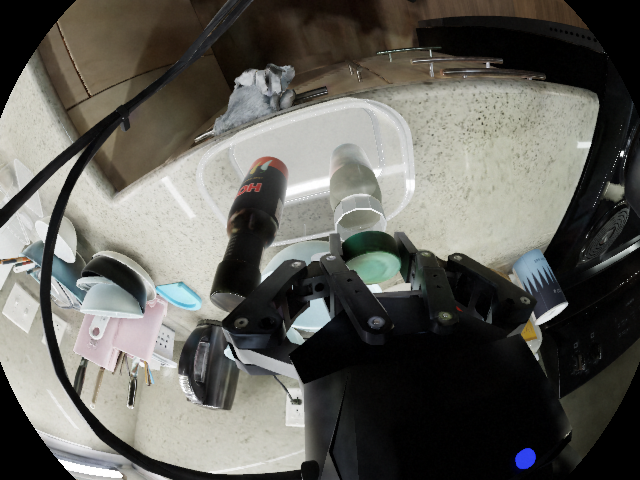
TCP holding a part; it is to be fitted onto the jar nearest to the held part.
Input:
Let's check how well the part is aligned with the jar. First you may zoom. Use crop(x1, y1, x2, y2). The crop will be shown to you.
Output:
crop(310, 180, 410, 280)
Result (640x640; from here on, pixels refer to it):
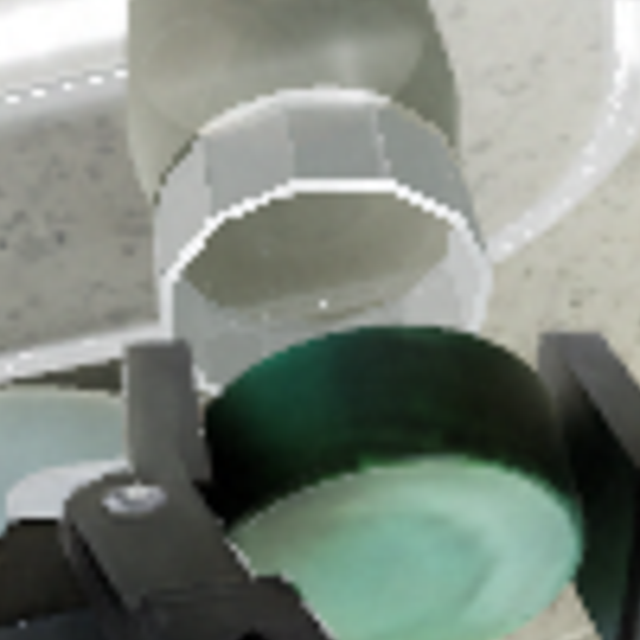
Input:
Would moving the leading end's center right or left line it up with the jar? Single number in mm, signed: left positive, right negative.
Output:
2.1
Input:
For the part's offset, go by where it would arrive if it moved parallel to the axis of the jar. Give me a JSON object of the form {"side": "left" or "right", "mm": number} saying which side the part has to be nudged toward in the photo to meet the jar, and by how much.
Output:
{"side": "left", "mm": 2.1}
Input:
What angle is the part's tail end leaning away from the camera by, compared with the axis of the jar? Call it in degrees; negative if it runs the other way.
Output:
1.3
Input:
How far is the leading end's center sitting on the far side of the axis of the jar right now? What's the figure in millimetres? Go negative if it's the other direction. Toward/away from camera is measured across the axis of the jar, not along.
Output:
13.5
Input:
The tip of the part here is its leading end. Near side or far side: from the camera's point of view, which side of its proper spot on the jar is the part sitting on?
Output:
Far side
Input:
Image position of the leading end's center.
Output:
(369, 448)
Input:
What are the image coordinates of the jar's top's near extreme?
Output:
(302, 178)
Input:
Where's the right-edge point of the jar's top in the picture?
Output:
(493, 278)
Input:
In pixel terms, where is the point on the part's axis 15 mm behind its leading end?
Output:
(388, 559)
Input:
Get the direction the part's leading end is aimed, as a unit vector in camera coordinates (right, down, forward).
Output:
[0.00, -0.75, 0.66]
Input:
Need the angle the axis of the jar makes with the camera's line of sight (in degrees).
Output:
45.0 degrees
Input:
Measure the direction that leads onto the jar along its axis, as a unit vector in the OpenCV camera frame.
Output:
[0.00, -0.73, 0.68]
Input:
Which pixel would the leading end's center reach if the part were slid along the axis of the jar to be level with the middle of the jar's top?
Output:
(359, 386)
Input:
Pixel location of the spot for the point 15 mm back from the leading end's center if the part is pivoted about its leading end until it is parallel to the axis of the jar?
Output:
(387, 558)
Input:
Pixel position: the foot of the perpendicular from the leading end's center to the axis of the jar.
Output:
(336, 369)
